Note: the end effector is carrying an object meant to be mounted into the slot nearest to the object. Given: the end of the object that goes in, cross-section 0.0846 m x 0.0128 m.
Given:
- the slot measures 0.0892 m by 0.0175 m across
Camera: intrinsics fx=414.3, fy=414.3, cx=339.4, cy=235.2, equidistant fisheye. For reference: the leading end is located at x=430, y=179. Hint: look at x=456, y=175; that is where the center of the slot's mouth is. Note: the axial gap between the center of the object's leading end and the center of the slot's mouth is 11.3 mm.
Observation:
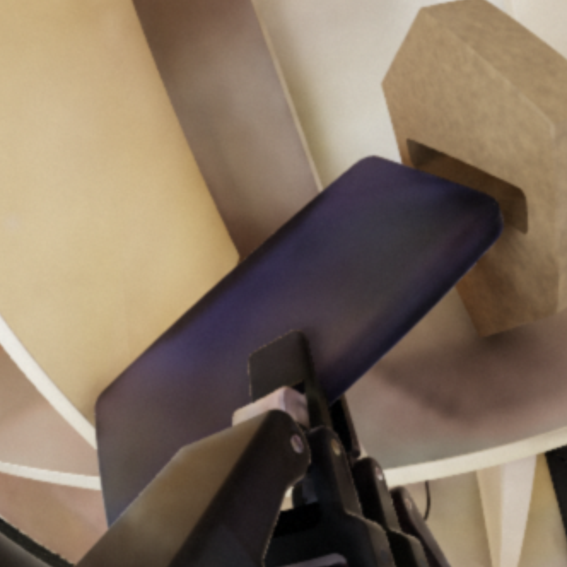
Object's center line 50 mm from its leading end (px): x=339, y=263
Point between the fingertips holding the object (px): x=294, y=359
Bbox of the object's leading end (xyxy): [371, 150, 506, 219]
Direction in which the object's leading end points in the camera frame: [0.73, -0.66, 0.17]
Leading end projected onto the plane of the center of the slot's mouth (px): x=453, y=169

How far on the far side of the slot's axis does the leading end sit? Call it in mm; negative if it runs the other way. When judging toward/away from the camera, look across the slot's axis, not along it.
0

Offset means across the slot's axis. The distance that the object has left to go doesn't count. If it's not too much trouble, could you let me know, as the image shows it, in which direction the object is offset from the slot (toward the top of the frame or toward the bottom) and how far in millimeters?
Toward the top of the frame, 3 mm

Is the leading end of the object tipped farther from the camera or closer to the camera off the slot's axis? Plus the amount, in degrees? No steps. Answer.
Farther, 3.2°

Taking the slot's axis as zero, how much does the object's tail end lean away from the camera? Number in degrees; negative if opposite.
-3.2

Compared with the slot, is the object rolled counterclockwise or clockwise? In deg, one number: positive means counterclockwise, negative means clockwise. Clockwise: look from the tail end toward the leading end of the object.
-3.8

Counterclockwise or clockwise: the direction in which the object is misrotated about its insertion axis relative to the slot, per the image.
clockwise

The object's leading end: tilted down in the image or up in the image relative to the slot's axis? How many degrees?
Up, 18.4°

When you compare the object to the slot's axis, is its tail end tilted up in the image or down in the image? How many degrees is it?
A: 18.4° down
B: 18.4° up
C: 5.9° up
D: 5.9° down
A
